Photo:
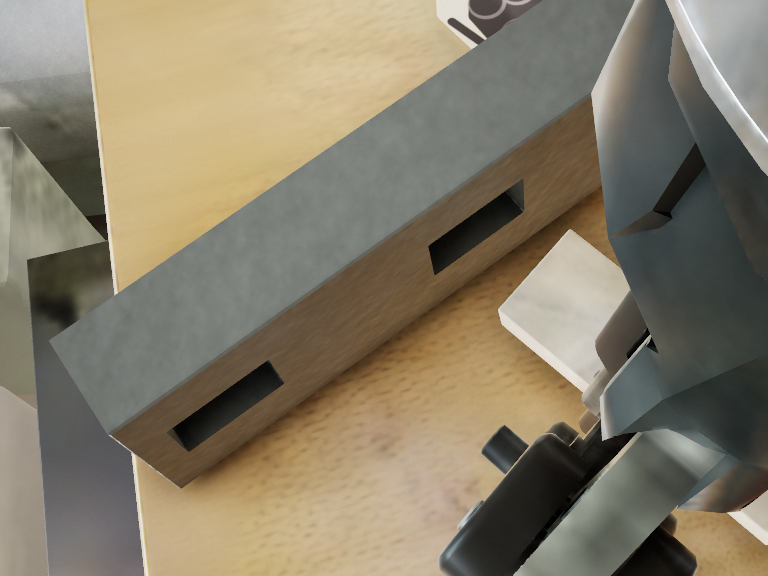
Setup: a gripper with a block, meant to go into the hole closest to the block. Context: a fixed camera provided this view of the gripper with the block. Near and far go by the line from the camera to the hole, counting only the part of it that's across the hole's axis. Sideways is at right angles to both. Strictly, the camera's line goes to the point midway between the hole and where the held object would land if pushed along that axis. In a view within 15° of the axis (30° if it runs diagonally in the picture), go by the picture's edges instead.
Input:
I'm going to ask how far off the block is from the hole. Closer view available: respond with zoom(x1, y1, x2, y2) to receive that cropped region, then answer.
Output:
zoom(370, 150, 630, 410)
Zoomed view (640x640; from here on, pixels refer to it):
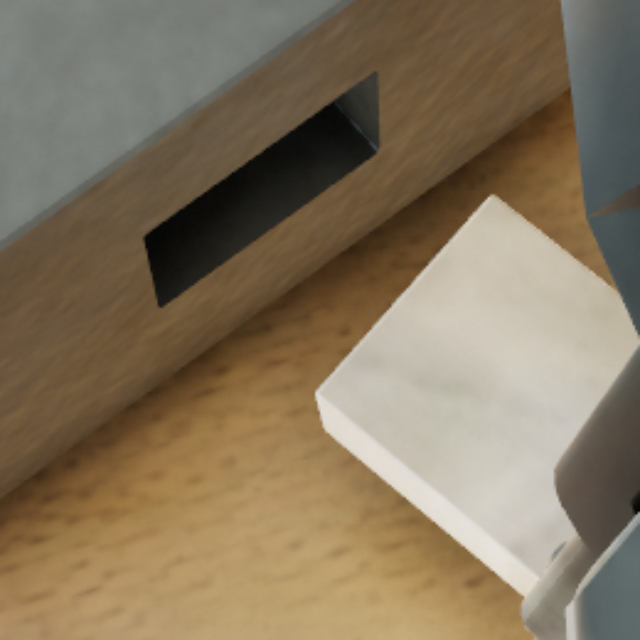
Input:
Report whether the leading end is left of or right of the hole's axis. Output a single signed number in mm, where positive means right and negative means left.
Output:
2.4
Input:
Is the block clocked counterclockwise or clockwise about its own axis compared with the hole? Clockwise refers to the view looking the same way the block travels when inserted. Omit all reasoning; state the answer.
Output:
counterclockwise
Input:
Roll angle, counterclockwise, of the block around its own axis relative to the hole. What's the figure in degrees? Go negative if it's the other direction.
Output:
7
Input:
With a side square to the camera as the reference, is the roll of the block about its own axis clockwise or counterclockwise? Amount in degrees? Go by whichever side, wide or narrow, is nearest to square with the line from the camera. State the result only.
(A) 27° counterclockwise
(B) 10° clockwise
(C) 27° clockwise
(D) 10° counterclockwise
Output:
B
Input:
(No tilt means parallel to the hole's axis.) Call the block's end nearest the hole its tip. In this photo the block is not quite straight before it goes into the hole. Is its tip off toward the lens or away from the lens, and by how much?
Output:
Toward the lens, 7°
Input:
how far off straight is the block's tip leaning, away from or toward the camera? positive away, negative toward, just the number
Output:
-7°
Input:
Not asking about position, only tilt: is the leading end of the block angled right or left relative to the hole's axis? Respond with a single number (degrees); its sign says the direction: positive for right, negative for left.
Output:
-10
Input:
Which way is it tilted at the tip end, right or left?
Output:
left
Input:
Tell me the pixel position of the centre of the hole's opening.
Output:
[265, 192]
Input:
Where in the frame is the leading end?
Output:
[405, 312]
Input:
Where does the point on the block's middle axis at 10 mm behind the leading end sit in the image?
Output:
[489, 381]
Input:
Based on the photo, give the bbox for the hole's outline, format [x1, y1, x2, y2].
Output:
[142, 69, 380, 309]
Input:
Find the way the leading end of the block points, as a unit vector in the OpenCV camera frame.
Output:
[-0.73, -0.62, 0.28]
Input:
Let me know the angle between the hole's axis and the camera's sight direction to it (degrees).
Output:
68
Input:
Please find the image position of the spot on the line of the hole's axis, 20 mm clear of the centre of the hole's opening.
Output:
[399, 346]
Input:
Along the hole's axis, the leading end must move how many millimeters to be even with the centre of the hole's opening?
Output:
17.7 mm
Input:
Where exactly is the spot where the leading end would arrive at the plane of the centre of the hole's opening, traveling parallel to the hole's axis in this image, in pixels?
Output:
[286, 177]
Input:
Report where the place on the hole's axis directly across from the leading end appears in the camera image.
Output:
[383, 328]
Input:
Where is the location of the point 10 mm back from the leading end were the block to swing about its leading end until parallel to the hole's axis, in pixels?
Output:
[474, 392]
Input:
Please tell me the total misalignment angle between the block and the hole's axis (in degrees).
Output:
12
